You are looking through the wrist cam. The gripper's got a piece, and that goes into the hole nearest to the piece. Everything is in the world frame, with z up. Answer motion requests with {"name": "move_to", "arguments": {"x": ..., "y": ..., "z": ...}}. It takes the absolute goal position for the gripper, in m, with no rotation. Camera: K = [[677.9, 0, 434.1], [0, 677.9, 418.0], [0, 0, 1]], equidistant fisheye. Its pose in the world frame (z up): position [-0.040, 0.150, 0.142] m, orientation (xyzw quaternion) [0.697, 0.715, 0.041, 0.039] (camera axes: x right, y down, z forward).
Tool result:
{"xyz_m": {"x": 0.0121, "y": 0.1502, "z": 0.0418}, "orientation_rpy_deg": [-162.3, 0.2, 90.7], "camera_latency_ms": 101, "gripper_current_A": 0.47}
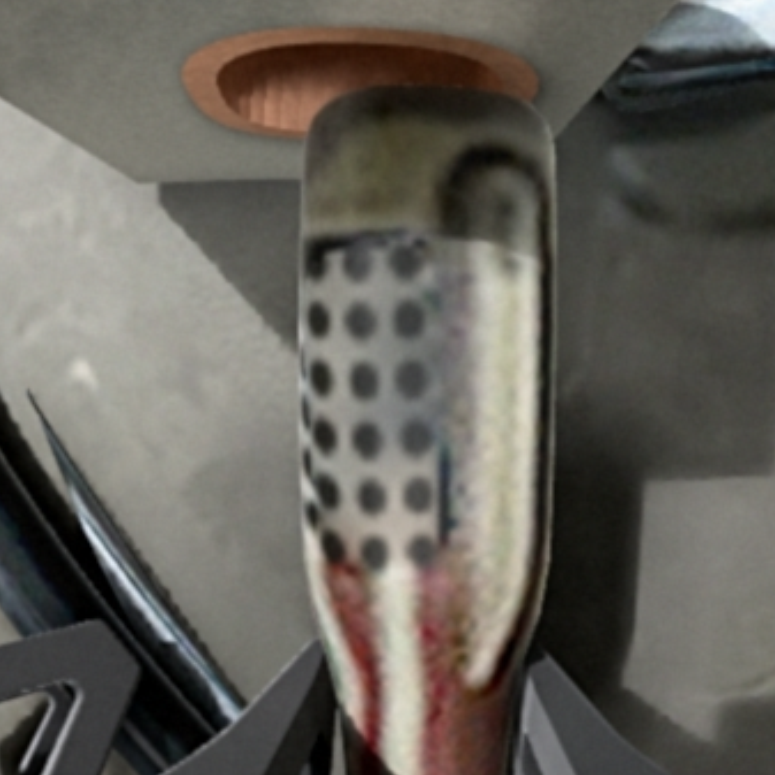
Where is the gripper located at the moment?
{"x": 0.0121, "y": 0.1502, "z": 0.0418}

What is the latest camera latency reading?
101 ms
